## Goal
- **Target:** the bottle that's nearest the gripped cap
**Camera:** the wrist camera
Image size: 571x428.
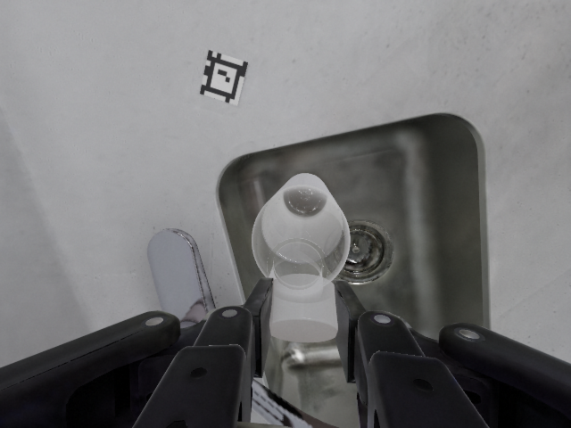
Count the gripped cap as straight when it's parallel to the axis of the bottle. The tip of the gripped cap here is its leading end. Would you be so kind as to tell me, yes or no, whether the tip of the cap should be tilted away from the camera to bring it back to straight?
Yes
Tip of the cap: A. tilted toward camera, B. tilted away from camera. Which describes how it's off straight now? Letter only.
A
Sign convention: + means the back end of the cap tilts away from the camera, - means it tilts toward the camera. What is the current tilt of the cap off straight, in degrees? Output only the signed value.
+34
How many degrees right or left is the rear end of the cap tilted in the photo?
3° right.
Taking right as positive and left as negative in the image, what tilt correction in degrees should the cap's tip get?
3°
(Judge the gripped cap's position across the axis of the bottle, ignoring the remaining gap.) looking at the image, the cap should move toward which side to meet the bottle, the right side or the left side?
the left side
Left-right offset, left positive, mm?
-3 mm
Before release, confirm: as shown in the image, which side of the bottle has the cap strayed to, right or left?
Right
